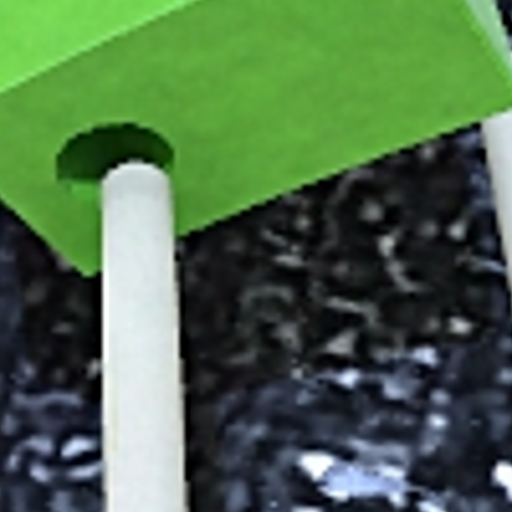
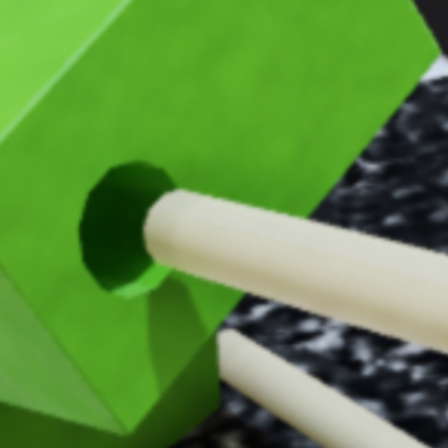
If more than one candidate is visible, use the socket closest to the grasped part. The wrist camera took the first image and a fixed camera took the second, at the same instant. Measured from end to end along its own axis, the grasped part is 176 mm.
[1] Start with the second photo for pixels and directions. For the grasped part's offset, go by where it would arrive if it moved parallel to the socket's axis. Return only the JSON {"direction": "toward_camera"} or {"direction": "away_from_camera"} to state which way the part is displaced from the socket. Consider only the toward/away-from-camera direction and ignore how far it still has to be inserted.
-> {"direction": "away_from_camera"}

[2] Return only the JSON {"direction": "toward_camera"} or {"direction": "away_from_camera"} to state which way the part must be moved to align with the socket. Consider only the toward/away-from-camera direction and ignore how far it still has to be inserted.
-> {"direction": "toward_camera"}

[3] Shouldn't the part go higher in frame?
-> No

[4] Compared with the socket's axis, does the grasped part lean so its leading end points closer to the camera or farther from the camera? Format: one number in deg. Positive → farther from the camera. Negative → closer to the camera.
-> 3

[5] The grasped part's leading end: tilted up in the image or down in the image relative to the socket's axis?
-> up

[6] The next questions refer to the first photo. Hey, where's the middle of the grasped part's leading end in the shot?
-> [135, 177]

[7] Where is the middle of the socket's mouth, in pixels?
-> [114, 163]

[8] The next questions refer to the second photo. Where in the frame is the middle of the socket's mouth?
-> [133, 228]

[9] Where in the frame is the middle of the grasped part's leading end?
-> [167, 226]

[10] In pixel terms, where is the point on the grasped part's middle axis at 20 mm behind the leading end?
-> [299, 263]

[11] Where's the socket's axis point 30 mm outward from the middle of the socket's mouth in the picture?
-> [354, 267]

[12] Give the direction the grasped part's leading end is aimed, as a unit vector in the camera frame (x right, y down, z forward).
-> [-0.63, -0.15, 0.77]

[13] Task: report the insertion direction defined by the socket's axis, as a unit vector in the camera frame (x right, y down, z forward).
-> [-0.68, -0.09, 0.73]

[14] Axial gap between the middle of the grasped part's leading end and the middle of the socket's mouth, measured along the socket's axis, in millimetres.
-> 2.6 mm

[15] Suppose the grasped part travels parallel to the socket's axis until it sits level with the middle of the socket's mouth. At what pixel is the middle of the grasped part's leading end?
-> [149, 223]

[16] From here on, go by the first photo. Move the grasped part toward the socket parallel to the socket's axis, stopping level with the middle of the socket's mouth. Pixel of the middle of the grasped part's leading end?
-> [133, 162]
